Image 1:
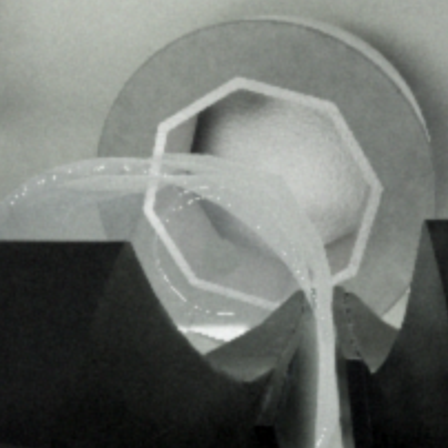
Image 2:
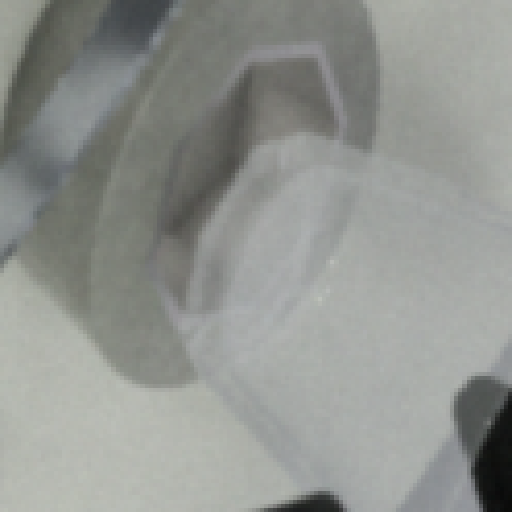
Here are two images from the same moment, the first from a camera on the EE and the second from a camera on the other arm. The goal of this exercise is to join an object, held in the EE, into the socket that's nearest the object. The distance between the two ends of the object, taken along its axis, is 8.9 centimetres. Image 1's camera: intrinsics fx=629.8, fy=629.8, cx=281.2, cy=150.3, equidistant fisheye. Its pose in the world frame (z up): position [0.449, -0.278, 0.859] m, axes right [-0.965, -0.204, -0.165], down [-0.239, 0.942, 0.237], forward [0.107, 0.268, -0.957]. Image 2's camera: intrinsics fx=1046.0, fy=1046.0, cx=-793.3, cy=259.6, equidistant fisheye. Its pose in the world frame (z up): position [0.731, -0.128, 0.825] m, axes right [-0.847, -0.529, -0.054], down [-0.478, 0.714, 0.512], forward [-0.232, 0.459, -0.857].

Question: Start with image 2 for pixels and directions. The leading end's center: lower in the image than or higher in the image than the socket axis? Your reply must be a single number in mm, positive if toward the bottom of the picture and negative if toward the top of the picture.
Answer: 13.2

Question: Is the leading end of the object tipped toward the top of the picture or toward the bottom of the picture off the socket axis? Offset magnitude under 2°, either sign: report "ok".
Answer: down

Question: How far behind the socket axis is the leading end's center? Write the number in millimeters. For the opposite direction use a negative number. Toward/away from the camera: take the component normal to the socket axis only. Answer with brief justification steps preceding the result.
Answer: Image 2: leading end at (256, 258), socket at (254, 191)
Image 1: leading end at (222, 254), socket at (257, 200)
Let g be the gap along the axis, d the offset away from image 2's camera, and s the offset downward in image 2
s ≈ 13.2 mm
In image 2 it looks 9.2 mm out along the axis: 0.85 g + 0.53 d - 0.01 s = 9.2
In image 1 it looks -0.1 mm across the axis (right is positive): 0.82 d + 0.57 s = -0.1
Solving: g = 16.8 mm, d = -9.3 mm
So: -9.3

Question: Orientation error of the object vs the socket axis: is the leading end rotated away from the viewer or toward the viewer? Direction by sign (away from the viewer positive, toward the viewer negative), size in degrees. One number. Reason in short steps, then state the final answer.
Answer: If it were straight, the object would be seen about 59° from end-on
It's seen about 62° from end-on
Its tail end leans 62 - 59 = 3° away from the viewer, so its leading end points toward the viewer
So: -3
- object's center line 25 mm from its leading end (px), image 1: (204, 276)
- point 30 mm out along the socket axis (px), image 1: (237, 231)
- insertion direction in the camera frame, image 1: [0.16, -0.24, 0.96]
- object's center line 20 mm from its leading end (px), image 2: (312, 294)
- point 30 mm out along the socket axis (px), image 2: (328, 251)
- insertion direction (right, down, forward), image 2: [0.05, -0.51, 0.86]
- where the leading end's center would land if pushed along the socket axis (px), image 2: (215, 223)
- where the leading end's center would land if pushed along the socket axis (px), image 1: (234, 235)
